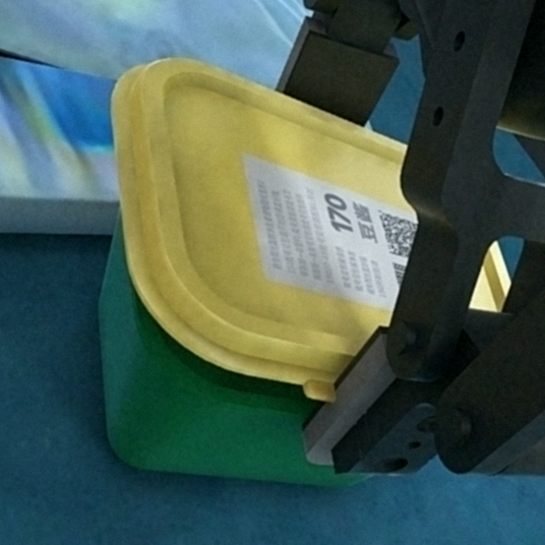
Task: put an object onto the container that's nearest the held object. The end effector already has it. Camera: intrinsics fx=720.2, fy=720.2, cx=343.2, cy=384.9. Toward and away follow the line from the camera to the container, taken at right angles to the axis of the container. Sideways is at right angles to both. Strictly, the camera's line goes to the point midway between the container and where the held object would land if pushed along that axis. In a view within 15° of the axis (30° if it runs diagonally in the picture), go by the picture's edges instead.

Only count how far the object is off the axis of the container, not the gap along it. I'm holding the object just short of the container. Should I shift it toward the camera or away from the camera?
I should shift it away from the camera.
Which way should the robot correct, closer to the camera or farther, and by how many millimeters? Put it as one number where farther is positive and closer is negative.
+2 mm
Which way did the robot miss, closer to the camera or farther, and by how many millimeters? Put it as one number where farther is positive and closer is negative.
-2 mm
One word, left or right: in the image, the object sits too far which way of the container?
left
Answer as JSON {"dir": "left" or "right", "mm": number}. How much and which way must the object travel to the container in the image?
{"dir": "right", "mm": 4}
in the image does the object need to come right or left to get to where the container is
right
